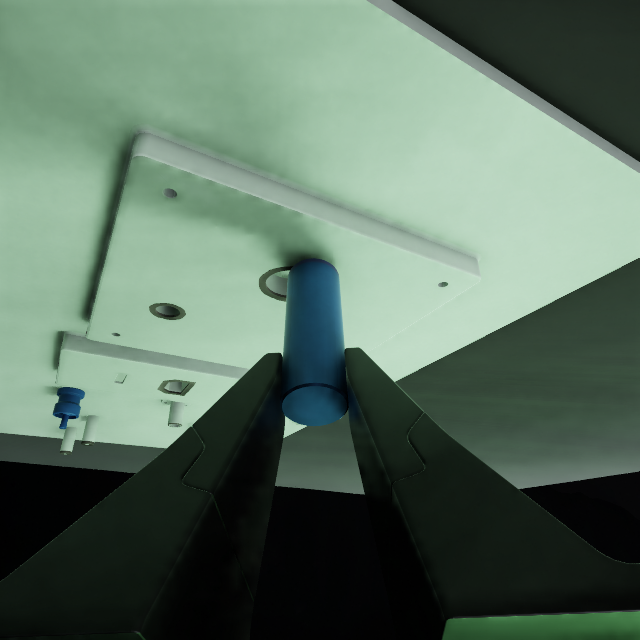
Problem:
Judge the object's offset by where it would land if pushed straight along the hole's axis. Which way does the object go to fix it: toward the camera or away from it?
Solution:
Away from the camera, 10 mm.

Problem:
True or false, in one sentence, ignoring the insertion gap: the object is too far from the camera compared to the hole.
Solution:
False, it is not too far from the camera.

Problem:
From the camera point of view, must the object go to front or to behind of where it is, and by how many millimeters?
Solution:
To behind, 10 mm

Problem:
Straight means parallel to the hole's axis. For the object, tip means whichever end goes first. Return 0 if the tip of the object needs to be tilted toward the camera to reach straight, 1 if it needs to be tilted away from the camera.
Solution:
0

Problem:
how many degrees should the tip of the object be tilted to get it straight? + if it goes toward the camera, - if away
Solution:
+20°

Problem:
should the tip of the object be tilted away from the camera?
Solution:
no

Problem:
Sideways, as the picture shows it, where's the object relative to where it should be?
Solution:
Too far right
